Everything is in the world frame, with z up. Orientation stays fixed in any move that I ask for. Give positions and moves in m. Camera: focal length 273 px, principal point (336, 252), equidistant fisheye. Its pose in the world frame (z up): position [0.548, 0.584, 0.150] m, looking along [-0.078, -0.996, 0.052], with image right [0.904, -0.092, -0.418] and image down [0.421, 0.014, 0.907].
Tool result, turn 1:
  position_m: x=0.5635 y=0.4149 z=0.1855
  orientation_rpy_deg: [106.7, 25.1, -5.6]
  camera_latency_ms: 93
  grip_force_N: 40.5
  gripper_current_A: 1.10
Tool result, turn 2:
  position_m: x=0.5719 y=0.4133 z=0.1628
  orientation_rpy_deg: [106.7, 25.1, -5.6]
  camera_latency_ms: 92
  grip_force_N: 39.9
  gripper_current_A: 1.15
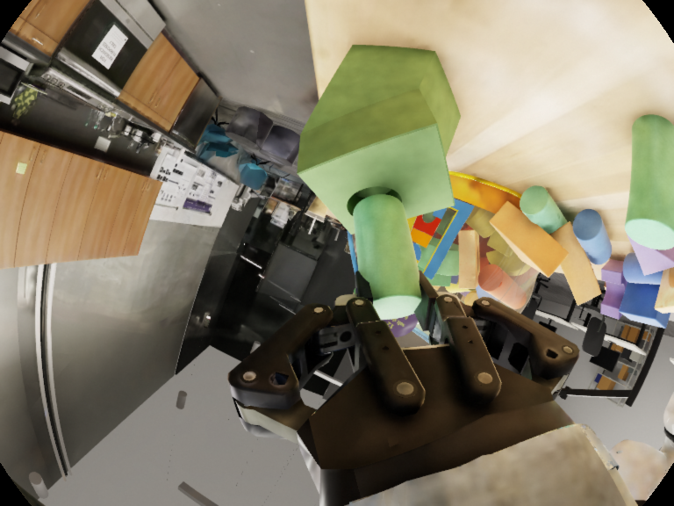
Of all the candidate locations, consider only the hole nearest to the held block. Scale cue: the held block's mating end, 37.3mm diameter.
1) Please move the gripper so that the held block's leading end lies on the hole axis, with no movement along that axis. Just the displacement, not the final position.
x=-0.0025 y=0.0017 z=0.0004
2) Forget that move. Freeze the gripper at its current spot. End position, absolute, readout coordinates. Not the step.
x=0.5719 y=0.4133 z=0.1628
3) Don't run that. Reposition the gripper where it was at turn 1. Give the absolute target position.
x=0.5635 y=0.4149 z=0.1855
